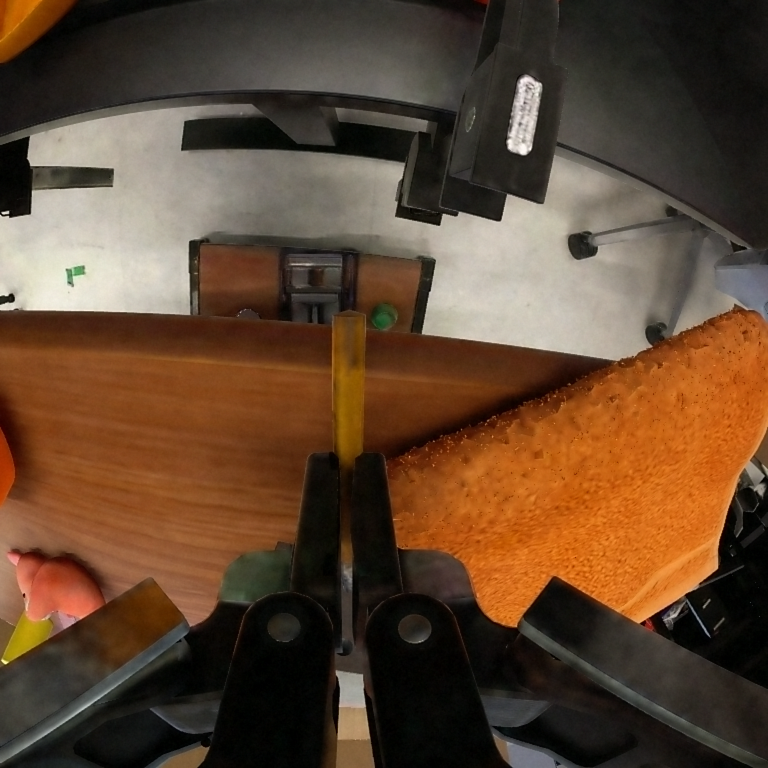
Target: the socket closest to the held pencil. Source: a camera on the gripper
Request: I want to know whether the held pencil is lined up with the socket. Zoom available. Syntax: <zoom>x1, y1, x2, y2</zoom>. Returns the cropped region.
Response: <zoom>260, 480, 450, 670</zoom>
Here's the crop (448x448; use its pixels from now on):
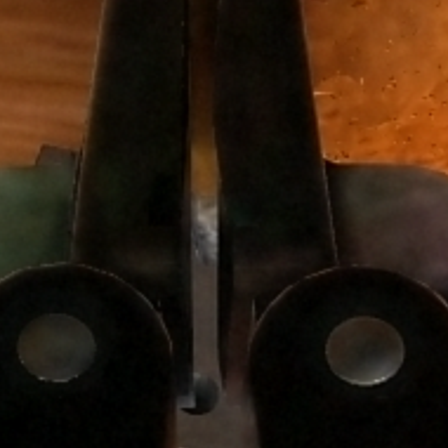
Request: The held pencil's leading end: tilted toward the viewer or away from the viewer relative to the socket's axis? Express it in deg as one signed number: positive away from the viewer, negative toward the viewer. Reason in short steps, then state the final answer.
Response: If it were straight, the held pencil would be seen about 32° from end-on
It's seen about 42° from end-on
Its rear end leans 42 - 32 = 10° away from the viewer, so its leading end points toward the viewer
Final answer: -10
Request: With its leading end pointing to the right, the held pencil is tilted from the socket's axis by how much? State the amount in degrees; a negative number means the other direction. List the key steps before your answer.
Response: Leading end at [211, 256]
30 mm back along its center line: [207, 48]
If it were straight, that would be at [233, 84]
The difference has a component of 30.6 px to the left
At about 10.65 px/mm, that's 30.6 / 10.65 = 2.9 mm
Its rear end leans asin(2.9 / 30) = 6° that way, so its leading end points to the right
Final answer: 6
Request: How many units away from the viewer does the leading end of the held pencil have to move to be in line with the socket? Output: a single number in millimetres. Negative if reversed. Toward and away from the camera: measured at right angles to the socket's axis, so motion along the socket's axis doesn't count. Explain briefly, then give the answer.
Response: Leading end at [211, 256], socket at [195, 393]
Gap along the axis ≈ 33.2 mm
Pushed straight in, it lands at [197, 372]
Its miss has a component of 20.9 px away from the viewer
Scale that way ≈ 6.02 px/mm
Offset = 20.9 / 6.02 = 3.5 mm
Final answer: -3.5
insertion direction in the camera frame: [-0.13, 0.89, 0.45]
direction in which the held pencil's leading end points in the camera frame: [-0.04, 0.95, 0.30]
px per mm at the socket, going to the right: 7.2
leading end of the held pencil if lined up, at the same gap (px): [209, 281]
